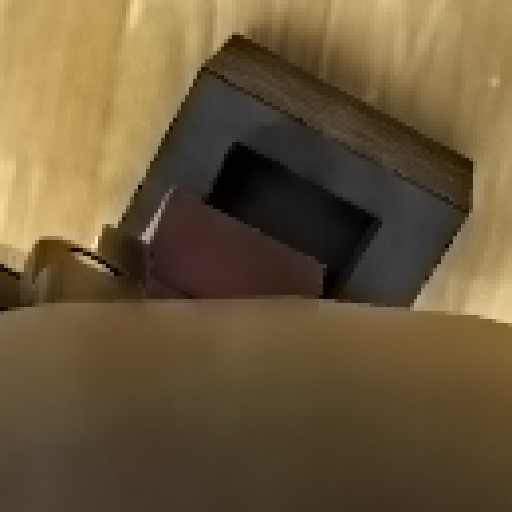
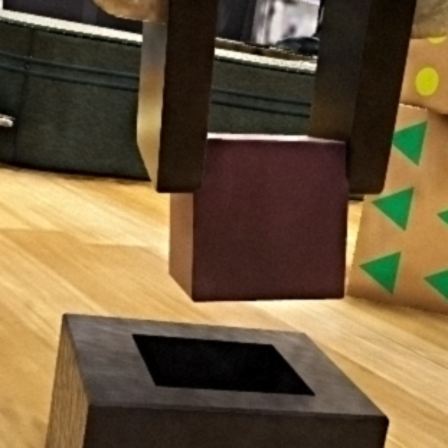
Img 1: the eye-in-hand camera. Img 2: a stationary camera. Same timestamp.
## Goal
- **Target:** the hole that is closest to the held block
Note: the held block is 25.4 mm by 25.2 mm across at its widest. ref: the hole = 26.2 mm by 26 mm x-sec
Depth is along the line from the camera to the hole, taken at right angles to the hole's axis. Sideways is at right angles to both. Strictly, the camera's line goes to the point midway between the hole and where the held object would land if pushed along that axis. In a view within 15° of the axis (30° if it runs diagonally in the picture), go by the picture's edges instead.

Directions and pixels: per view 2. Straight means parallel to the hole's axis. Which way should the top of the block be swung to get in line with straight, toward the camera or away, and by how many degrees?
Toward the camera, 2.8°

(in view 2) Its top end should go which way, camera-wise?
Toward the camera.

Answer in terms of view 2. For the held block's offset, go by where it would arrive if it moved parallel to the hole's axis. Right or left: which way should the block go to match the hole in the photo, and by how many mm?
Left, 3.4 mm

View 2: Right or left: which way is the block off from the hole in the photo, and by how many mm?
Right, 3.4 mm

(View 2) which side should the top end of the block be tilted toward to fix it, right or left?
right

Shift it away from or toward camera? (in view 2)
Toward

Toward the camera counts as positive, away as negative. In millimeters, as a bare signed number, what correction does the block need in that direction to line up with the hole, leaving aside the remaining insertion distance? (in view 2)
6.5

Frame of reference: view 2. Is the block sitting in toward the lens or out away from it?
out
